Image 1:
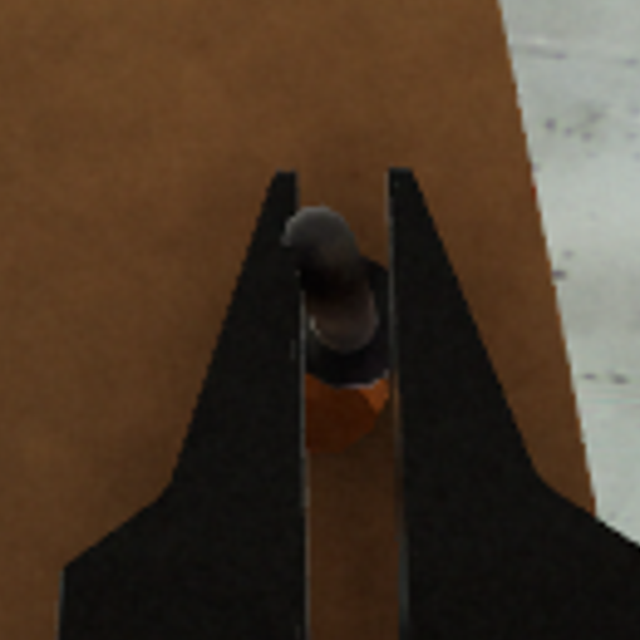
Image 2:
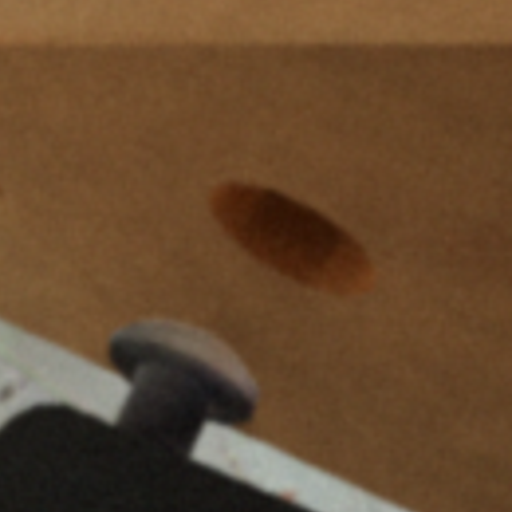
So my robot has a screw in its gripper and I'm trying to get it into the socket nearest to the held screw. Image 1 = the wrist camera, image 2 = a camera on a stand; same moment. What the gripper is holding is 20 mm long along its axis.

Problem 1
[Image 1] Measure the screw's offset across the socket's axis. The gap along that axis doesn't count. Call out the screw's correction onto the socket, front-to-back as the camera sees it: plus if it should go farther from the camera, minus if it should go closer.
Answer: +2 mm

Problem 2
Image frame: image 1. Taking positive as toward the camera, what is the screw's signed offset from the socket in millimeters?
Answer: +2 mm

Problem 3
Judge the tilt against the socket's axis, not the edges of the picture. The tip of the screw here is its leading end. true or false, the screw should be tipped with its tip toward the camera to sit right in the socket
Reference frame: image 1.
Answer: true

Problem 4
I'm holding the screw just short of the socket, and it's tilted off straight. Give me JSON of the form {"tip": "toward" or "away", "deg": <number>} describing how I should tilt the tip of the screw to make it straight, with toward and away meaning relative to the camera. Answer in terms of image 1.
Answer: {"tip": "toward", "deg": 13}

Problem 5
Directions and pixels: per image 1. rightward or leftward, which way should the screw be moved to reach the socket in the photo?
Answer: leftward

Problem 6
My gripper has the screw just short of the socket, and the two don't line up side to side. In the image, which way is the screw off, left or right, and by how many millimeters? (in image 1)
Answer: Right, 3 mm

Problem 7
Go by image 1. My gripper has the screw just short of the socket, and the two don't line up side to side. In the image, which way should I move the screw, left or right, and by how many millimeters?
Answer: Left, 3 mm
